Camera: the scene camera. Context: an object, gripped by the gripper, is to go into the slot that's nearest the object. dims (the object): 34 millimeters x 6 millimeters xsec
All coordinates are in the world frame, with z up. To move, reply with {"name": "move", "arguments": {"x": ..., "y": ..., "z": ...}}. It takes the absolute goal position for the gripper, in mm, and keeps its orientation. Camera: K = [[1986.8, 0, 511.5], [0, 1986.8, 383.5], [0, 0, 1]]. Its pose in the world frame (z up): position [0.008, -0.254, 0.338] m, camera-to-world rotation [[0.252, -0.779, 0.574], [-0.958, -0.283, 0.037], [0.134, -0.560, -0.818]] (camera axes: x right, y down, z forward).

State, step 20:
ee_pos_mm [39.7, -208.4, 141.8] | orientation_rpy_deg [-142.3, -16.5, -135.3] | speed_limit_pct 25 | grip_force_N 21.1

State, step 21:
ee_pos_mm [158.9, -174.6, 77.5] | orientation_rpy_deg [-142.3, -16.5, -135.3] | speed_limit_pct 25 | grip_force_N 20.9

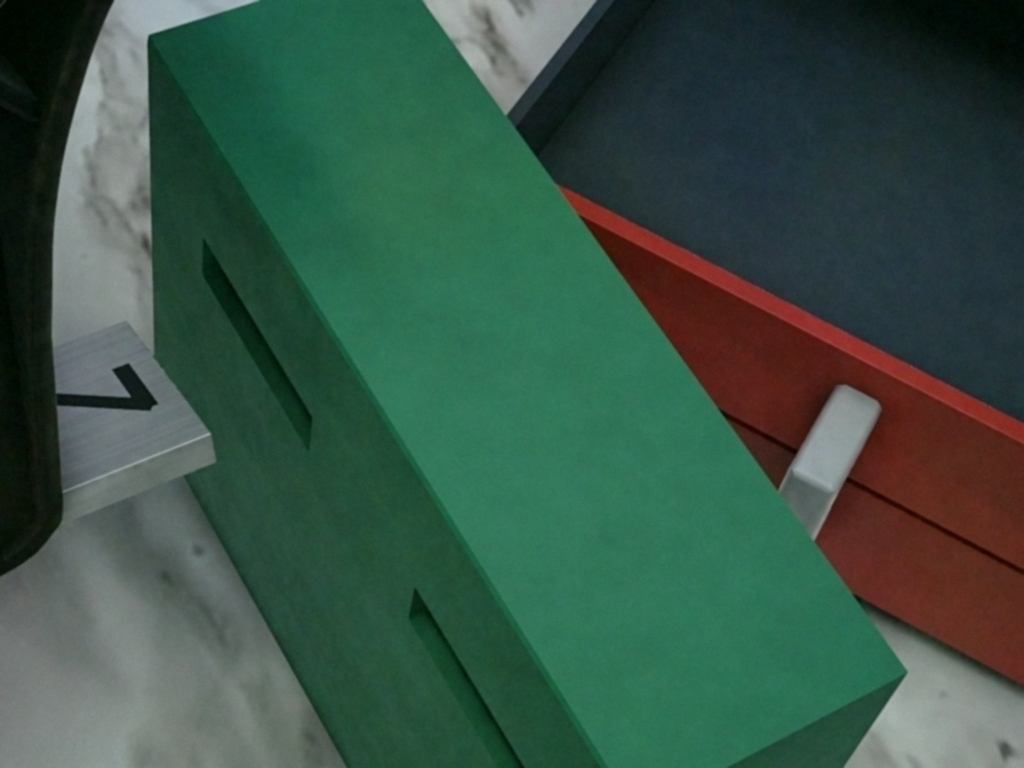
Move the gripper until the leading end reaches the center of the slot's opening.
{"name": "move", "arguments": {"x": 167.9, "y": -185.3, "z": 83.2}}
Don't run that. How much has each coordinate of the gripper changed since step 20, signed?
[119.2, 33.8, -64.3]
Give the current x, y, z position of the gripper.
[158.9, -174.6, 77.5]
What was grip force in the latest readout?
20.9 N
